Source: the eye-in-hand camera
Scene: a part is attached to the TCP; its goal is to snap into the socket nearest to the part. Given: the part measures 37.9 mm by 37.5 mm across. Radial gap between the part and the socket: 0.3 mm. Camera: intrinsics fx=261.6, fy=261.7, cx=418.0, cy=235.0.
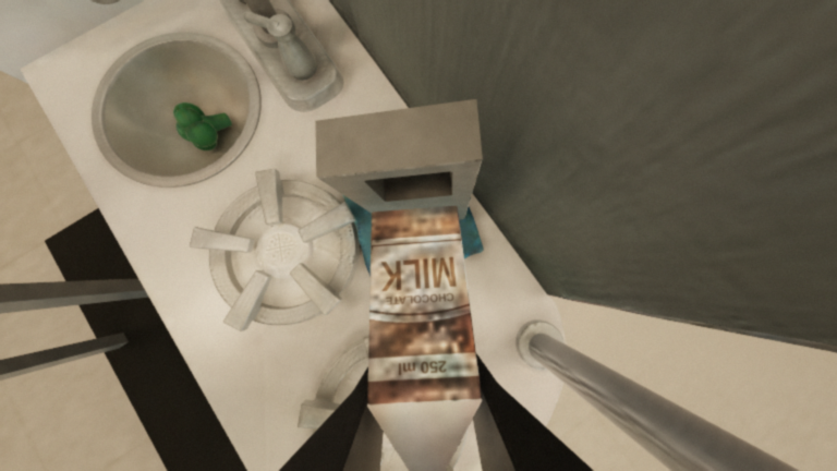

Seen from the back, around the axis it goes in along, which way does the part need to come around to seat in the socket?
Counterclockwise

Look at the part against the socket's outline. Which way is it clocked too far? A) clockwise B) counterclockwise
A

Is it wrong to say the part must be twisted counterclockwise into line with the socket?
No

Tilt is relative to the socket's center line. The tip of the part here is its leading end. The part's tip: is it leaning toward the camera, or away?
away
